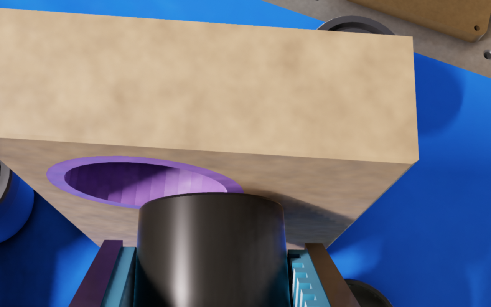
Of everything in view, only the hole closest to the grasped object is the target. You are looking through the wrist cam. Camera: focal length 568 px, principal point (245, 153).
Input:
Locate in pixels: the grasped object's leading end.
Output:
(211, 209)
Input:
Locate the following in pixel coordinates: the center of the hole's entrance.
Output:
(147, 187)
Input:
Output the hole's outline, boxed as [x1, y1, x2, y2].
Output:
[64, 162, 227, 207]
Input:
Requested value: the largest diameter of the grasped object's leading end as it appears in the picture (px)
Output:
145 px
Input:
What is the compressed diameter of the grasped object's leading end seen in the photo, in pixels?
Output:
32 px
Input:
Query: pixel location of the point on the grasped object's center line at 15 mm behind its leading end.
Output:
(212, 284)
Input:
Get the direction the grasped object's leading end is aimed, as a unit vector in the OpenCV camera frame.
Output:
[-0.03, -0.95, 0.31]
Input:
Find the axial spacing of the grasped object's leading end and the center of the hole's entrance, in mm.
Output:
2.3 mm
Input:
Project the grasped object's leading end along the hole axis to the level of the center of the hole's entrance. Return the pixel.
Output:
(212, 198)
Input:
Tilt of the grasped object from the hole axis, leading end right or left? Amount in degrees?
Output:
Left, 5°
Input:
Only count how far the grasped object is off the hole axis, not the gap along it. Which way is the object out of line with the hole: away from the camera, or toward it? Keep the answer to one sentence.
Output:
It is out of line away from the camera.
